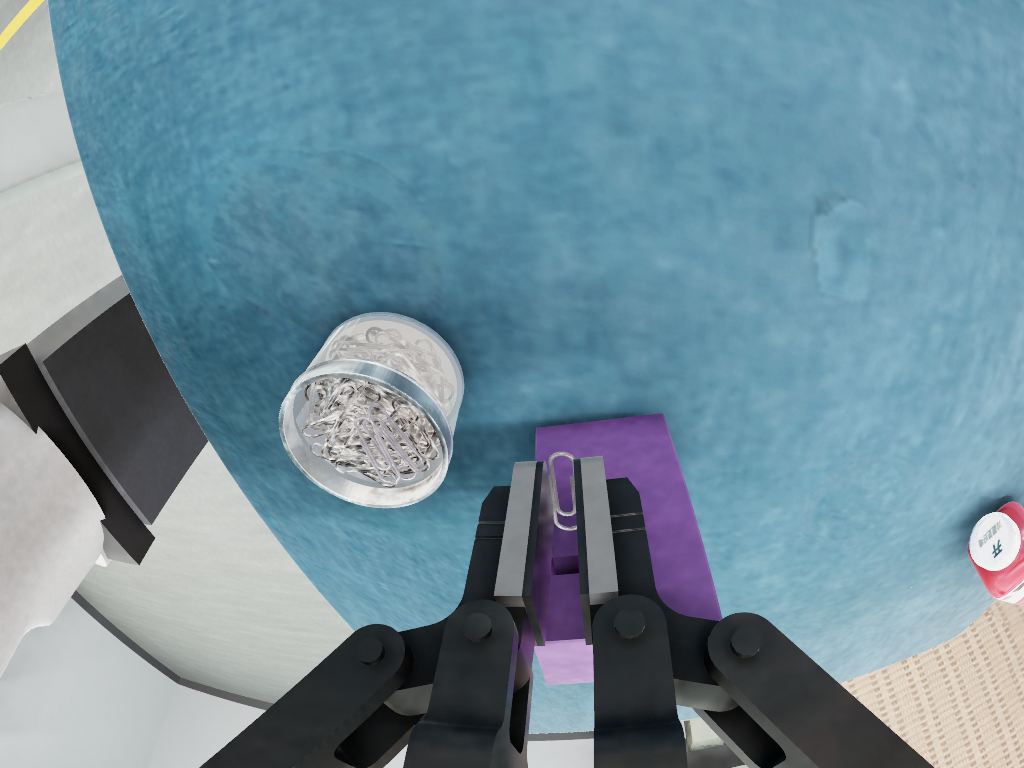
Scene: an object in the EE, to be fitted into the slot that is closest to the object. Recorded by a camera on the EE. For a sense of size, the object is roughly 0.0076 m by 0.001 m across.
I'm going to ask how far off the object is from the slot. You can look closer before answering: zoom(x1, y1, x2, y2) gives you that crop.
zoom(510, 450, 670, 610)
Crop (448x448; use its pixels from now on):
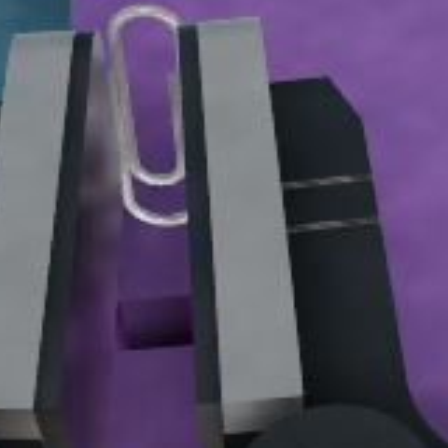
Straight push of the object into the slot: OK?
No. Turn the object 8° counterclockwise, as seen from its rear end. Then slide it straight in.
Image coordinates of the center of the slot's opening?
[173, 321]
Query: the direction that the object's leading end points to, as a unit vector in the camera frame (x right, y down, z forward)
[0.16, 0.82, 0.55]
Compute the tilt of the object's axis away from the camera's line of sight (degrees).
38°
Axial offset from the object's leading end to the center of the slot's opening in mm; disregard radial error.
16 mm
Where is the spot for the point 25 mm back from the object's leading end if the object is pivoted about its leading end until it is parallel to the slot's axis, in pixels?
[140, 40]
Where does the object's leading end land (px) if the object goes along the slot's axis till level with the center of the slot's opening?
[178, 315]
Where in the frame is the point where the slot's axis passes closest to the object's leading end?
[160, 229]
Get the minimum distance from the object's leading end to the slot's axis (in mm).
1 mm
